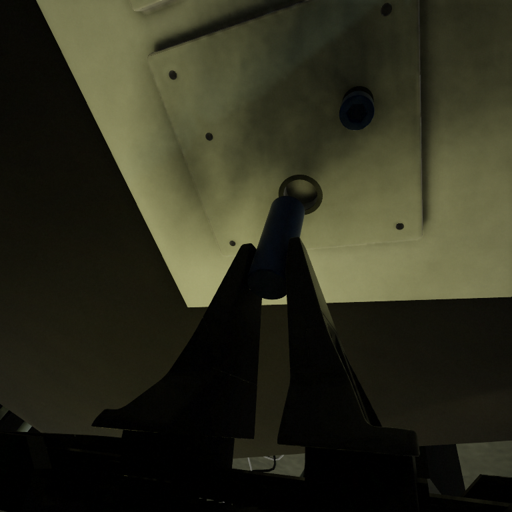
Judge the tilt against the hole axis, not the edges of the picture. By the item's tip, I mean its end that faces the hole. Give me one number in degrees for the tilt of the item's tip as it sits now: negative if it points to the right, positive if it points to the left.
+3°

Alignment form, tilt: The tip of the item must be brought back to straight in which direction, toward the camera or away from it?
The tip must be brought back 6° away from the camera.

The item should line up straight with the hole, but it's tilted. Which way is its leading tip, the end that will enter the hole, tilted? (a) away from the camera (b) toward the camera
b

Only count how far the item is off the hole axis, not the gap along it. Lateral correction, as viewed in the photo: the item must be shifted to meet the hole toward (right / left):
Right
